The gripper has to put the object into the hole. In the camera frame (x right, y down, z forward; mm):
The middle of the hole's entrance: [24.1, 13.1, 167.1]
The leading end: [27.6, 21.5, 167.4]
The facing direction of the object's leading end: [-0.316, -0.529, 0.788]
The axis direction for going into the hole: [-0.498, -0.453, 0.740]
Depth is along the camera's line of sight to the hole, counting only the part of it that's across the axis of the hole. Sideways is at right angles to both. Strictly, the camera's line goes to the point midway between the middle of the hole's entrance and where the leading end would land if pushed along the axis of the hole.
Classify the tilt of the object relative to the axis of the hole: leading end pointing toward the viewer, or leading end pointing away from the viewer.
away
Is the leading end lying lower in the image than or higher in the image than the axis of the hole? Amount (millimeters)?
lower, 4 mm
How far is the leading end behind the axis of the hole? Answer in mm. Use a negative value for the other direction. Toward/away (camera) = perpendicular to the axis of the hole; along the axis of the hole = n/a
6
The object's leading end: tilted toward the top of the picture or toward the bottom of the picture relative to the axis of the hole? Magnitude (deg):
up, 10.2 degrees
